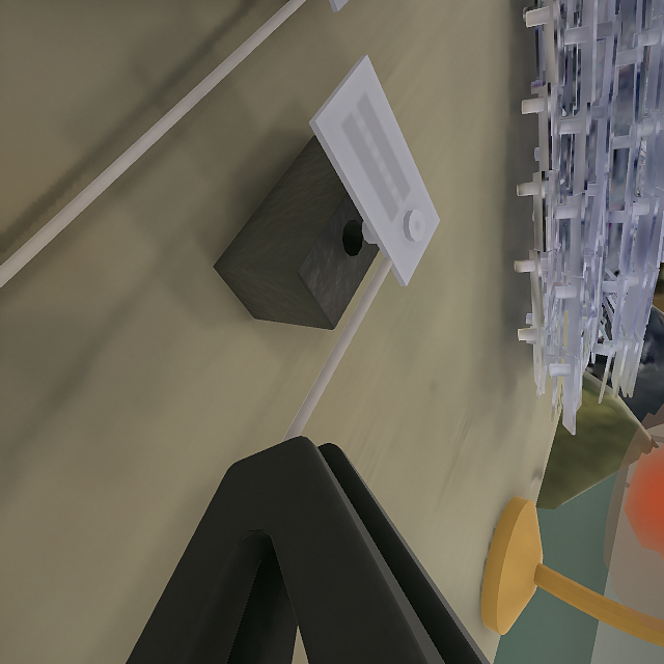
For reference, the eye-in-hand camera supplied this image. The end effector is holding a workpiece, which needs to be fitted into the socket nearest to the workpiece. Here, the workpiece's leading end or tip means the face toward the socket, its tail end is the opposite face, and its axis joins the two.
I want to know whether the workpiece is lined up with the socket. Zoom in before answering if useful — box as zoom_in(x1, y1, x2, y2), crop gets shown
zoom_in(330, 190, 450, 310)
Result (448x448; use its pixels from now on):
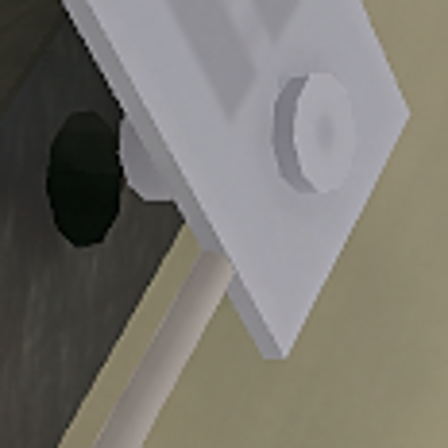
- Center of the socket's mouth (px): (85, 179)
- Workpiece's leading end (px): (149, 148)
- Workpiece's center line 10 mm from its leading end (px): (295, 135)
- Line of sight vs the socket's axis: 56°
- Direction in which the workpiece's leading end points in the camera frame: [-0.76, -0.06, 0.64]
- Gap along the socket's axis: 3.1 mm
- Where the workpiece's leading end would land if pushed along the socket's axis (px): (105, 148)
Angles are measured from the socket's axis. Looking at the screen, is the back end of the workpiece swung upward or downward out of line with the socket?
upward
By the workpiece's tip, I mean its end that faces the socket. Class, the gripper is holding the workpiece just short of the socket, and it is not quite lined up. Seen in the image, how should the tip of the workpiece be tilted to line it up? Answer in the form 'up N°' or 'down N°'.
up 4°
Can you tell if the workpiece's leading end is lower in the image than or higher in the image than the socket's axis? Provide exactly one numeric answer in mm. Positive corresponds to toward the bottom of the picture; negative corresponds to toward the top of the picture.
-1.8
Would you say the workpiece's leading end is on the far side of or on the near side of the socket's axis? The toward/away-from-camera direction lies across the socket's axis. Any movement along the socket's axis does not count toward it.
Far side
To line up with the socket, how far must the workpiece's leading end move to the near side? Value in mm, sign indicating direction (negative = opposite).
+2.1
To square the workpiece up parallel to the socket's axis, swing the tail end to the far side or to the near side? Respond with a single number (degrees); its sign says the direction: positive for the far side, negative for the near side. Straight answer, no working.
+3
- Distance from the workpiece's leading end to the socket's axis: 2.8 mm
